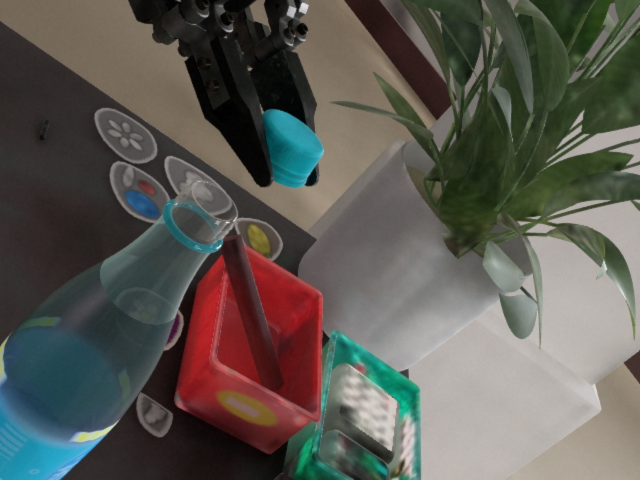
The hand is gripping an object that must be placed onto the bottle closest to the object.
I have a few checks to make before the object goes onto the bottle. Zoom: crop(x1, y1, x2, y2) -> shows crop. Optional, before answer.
crop(130, 30, 340, 240)
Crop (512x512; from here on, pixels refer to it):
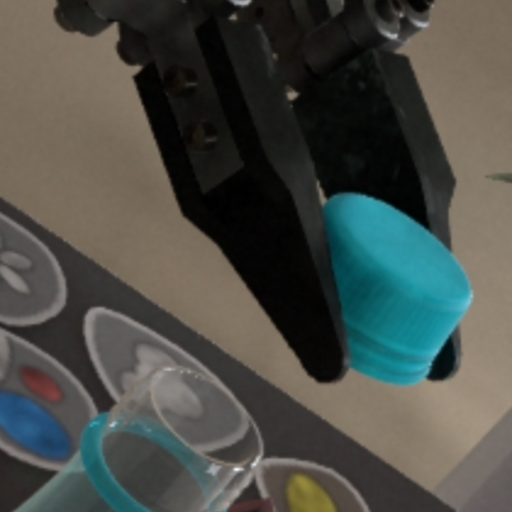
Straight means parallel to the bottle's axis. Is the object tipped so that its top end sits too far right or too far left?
left
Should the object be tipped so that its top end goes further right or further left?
right
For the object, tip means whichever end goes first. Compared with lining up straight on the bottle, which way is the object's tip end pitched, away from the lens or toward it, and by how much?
Toward the lens, 3°
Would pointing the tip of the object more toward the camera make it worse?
Yes
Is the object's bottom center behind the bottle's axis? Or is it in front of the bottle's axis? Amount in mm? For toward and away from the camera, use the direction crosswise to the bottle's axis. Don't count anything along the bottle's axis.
12.0 mm behind
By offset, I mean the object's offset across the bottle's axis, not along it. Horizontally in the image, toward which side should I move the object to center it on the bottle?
The left.
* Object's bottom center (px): (347, 322)
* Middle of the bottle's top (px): (205, 417)
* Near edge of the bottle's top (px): (180, 444)
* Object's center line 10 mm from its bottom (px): (379, 278)
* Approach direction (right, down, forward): [-0.61, 0.64, 0.46]
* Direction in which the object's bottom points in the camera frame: [-0.56, 0.71, 0.42]
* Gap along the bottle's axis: 25.5 mm
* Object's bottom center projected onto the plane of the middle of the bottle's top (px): (262, 421)
